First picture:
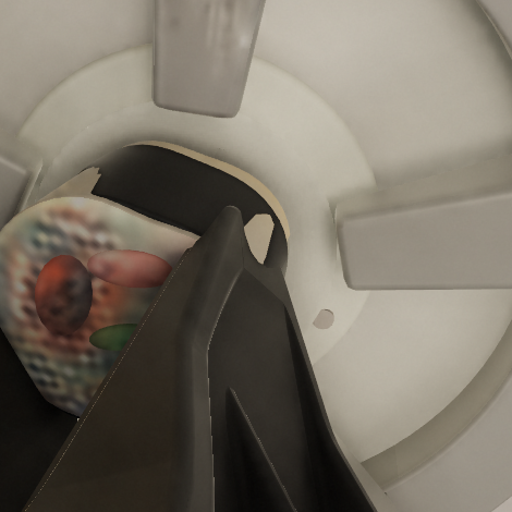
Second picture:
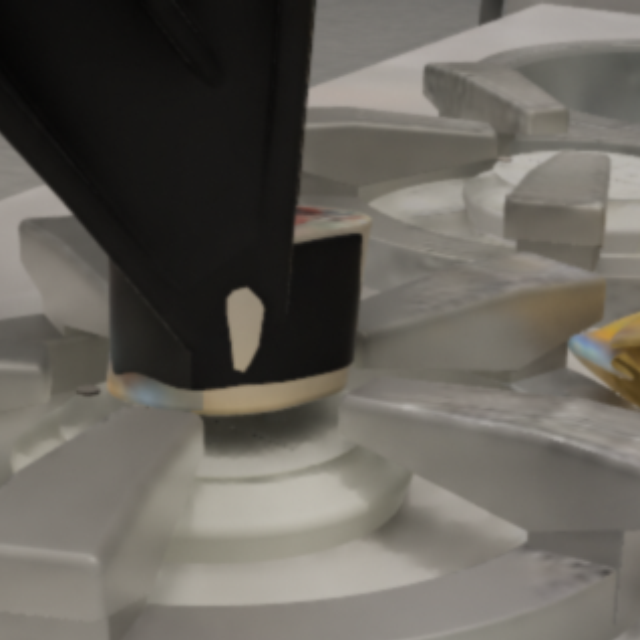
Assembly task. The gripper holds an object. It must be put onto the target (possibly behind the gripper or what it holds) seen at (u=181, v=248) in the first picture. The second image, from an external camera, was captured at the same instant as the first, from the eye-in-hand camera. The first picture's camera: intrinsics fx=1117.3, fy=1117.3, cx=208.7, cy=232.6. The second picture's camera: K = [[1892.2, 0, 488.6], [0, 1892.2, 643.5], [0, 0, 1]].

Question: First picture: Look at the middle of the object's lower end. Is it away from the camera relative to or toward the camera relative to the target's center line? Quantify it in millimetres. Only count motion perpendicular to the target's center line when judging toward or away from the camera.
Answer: toward, 2 mm
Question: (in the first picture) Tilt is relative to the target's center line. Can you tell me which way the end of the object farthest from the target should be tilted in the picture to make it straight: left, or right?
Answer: Right
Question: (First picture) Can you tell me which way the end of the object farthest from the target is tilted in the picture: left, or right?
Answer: Left
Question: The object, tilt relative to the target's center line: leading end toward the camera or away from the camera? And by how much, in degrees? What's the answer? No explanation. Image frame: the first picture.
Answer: toward, 7°
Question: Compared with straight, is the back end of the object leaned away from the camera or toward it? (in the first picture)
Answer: Away from the camera
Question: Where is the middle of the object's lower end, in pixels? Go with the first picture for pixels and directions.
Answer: (178, 246)
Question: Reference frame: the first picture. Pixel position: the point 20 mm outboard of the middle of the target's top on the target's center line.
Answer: (159, 315)
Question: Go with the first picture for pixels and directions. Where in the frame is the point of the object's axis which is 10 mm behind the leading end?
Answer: (160, 285)
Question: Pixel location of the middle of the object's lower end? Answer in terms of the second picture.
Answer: (228, 391)
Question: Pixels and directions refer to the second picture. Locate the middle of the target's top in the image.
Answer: (215, 416)
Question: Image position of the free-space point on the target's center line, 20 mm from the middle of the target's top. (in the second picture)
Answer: (213, 275)
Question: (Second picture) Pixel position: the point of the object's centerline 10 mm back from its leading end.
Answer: (224, 318)
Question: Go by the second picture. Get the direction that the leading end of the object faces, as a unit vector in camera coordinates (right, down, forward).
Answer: [0.01, 0.94, 0.34]
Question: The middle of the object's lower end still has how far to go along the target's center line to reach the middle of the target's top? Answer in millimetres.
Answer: 4 mm
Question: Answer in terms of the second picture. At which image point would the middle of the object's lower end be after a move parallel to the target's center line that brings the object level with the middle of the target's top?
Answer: (228, 419)
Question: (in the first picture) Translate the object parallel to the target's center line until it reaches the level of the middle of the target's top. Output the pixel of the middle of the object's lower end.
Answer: (182, 234)
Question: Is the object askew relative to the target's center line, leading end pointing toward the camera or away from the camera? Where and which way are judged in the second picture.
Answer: toward
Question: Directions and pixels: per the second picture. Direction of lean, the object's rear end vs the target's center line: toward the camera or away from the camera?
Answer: away
